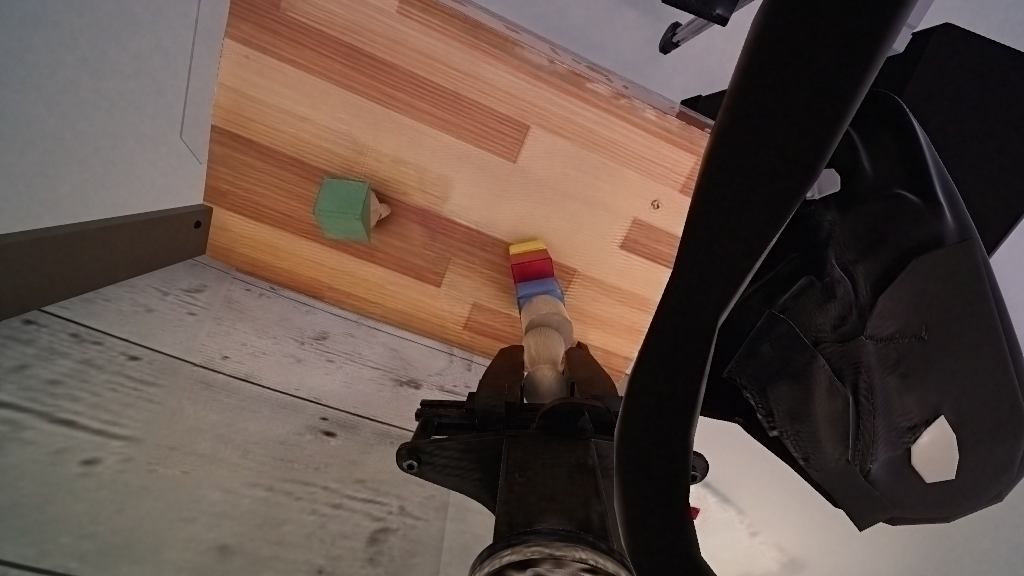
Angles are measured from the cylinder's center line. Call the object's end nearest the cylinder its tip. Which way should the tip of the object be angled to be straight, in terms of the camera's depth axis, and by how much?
Toward the camera, 7°
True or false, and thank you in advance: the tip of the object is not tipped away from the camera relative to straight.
False
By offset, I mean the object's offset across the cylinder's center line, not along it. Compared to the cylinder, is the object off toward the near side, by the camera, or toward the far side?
Toward the far side, 5 mm.
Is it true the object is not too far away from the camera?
No
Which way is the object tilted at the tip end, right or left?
Right
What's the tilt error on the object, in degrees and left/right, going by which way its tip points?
4° right
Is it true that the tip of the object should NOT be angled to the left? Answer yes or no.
no
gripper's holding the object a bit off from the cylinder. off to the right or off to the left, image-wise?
to the left
